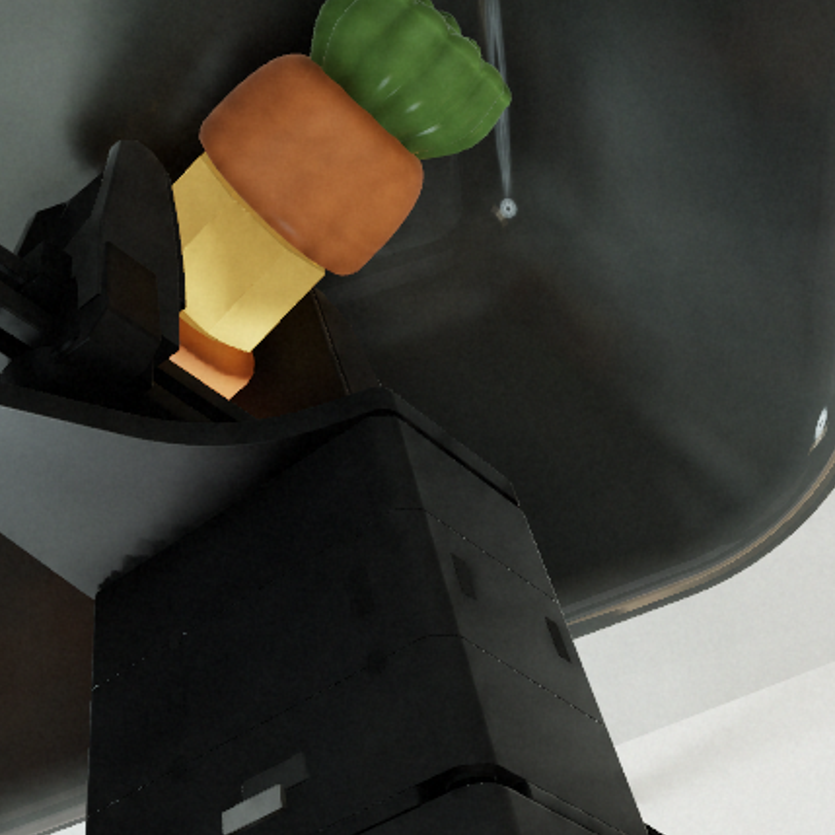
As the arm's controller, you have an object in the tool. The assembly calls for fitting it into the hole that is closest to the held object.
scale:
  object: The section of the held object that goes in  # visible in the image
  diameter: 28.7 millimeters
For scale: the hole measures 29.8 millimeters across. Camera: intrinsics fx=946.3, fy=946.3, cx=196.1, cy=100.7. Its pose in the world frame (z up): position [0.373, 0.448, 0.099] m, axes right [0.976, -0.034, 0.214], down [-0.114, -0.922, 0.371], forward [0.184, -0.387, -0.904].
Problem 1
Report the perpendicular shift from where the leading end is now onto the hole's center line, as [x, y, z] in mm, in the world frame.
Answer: [-0.6, 0.7, 2.0]
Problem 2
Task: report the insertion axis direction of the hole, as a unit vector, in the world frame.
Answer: [0.71, 0.70, -0.01]
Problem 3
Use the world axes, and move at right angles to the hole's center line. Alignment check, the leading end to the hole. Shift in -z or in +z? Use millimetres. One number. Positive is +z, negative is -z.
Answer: +2.0
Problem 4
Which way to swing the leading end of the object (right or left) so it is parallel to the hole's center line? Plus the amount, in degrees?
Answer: 0.5° right
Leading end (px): [264, 208]
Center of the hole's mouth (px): [270, 204]
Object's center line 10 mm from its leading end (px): [225, 250]
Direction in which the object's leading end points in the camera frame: [0.67, -0.74, -0.12]
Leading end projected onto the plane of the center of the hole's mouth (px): [270, 202]
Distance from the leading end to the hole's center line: 2.2 mm
